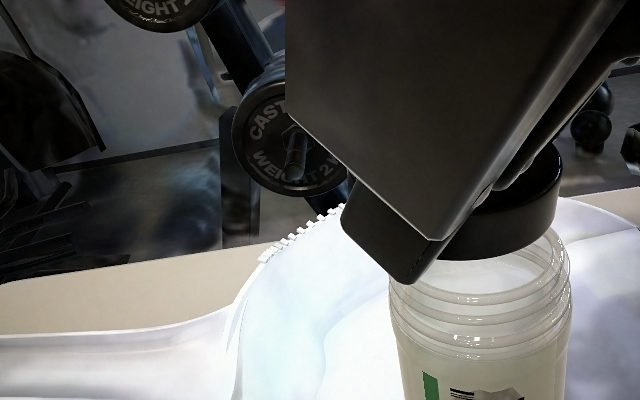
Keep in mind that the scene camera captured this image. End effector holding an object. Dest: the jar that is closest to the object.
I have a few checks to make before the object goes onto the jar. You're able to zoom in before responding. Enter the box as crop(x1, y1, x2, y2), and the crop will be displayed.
crop(280, 20, 640, 380)
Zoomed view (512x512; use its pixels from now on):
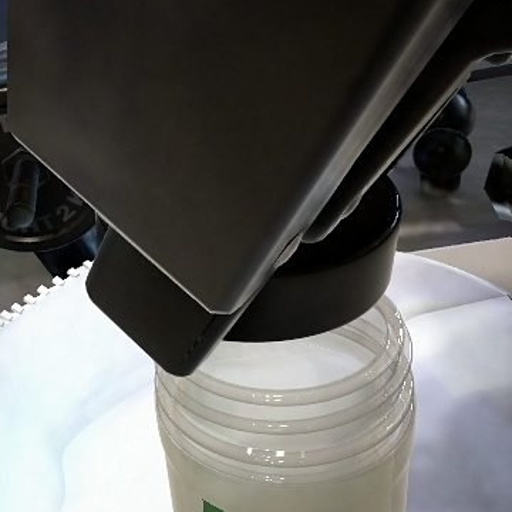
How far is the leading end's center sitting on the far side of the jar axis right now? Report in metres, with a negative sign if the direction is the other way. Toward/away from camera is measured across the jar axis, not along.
0.0018
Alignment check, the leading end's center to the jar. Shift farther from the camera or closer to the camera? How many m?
0.0018 m closer
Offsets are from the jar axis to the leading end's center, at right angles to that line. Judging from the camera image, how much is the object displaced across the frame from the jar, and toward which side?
5.9 mm toward the left
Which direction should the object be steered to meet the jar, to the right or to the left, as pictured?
It should be steered to the right.
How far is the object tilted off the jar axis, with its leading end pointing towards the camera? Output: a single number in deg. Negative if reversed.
-2
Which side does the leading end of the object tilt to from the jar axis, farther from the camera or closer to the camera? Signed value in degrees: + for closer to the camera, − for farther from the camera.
-2
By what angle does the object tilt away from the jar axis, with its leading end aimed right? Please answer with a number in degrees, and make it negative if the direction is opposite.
-5
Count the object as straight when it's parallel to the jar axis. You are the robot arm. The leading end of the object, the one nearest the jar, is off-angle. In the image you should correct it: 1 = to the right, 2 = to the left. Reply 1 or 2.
1
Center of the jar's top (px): (275, 319)
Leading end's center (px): (238, 252)
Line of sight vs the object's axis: 57°
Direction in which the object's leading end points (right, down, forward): [0.09, 0.84, 0.54]
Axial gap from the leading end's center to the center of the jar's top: 0.0134 m
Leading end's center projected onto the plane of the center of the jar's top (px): (242, 314)
